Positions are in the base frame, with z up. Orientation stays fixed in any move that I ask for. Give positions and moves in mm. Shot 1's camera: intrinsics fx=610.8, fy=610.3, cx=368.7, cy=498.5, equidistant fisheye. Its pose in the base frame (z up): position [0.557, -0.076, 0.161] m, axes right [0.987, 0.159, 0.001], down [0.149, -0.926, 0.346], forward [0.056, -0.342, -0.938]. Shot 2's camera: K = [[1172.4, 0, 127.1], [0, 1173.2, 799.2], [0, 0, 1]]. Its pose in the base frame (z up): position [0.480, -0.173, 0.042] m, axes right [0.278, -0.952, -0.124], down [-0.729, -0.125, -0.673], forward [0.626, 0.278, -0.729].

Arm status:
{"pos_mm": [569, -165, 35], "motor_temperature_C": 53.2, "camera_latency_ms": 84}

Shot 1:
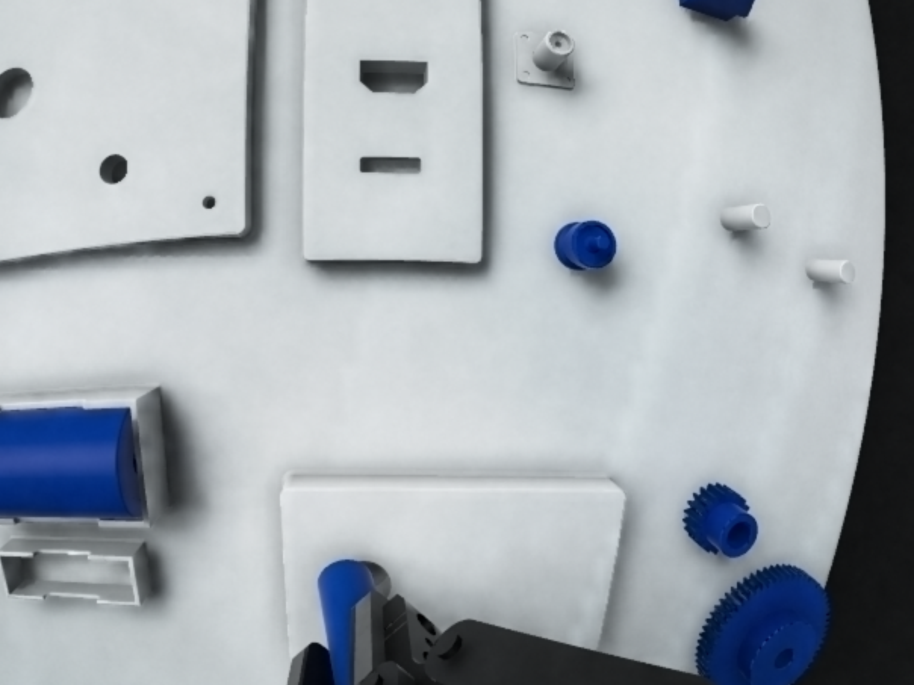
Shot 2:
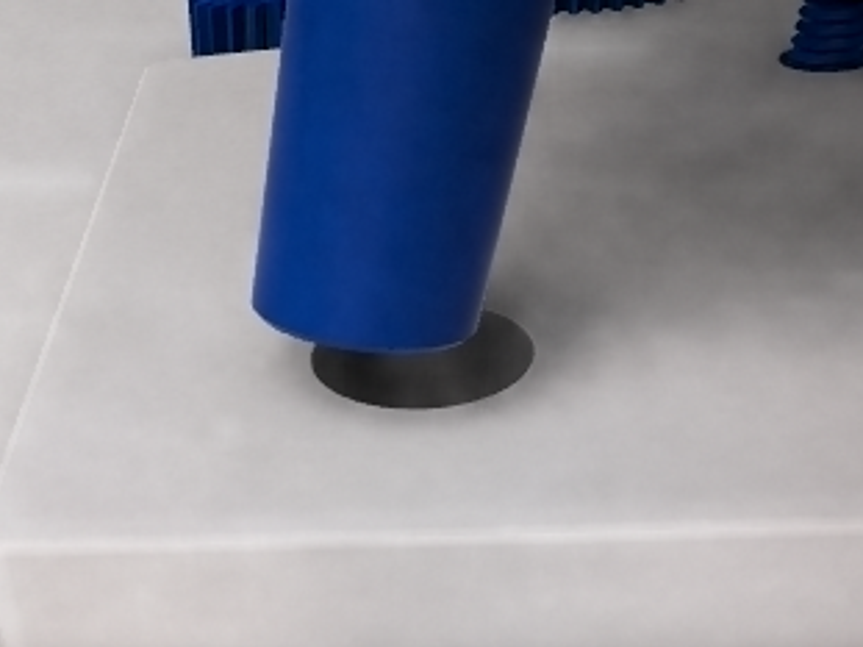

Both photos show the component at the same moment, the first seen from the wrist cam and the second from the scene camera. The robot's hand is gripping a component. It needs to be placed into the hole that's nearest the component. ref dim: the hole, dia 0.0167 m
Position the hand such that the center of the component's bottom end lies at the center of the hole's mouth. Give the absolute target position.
[575, -169, 29]
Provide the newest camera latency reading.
84 ms
